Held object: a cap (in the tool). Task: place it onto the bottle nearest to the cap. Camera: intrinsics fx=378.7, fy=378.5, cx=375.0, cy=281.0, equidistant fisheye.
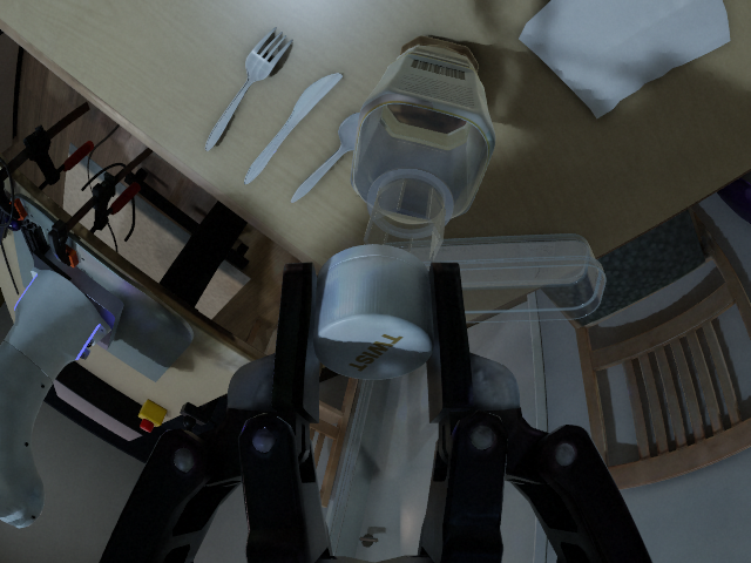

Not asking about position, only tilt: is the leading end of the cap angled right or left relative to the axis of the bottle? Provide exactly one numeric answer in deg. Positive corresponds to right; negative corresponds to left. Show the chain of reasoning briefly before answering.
Leading end at (373, 286)
20 mm back along its center line: (372, 347)
If it were straight, that would be at (357, 346)
The difference has a component of 14.2 px right
At about 4.11 px/mm, that's 14.2 / 4.11 = 3.5 mm
Its back end leans asin(3.5 / 20) = 10° that way, so its leading end points left
Final answer: -10
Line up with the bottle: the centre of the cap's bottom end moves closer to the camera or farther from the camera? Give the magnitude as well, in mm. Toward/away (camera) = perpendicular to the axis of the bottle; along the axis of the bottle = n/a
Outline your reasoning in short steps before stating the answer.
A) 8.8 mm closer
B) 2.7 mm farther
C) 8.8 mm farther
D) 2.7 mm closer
Leading end at (373, 286), bottle at (402, 240)
Gap along the axis ≈ 24.9 mm
Pushed straight on, it lands at (387, 230)
Its miss has a component of 6.3 px closer to the camera
Scale that way ≈ 2.34 px/mm
Offset = 6.3 / 2.34 = 2.7 mm
Final answer: B
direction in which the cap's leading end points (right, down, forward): [0.01, -0.73, 0.68]
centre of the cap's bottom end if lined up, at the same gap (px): (390, 297)
